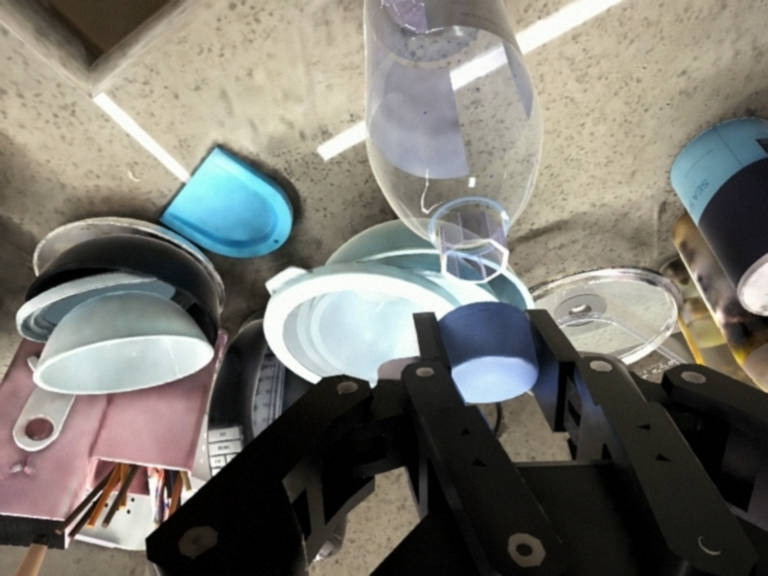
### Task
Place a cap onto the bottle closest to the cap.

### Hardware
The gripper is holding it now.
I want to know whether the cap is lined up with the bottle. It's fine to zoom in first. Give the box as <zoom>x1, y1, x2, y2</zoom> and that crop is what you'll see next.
<zoom>360, 180, 580, 400</zoom>
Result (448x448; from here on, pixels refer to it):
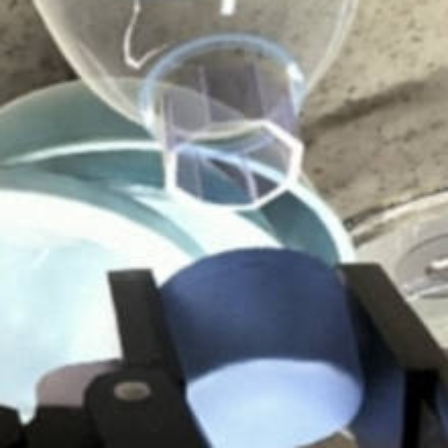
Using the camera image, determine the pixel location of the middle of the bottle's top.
(233, 167)
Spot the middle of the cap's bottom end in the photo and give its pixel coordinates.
(245, 304)
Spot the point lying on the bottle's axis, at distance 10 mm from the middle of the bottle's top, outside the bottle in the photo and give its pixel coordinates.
(240, 210)
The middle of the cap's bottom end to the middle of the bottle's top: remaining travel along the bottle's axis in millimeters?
30 mm
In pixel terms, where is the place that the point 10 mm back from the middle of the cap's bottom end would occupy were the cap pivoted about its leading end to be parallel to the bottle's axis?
(254, 359)
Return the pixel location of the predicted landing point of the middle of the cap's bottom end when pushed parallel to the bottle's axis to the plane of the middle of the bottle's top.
(222, 163)
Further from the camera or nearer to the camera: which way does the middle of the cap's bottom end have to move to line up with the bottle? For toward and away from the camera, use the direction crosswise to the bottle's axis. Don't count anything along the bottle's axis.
Further
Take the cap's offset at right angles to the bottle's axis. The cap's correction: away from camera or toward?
Away from the camera.
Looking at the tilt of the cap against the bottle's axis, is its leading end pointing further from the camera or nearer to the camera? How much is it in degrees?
1° nearer
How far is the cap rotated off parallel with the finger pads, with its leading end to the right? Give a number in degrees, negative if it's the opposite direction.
+1
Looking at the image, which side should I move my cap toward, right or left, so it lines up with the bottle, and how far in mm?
Right, 2 mm
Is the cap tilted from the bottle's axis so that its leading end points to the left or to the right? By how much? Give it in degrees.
0°
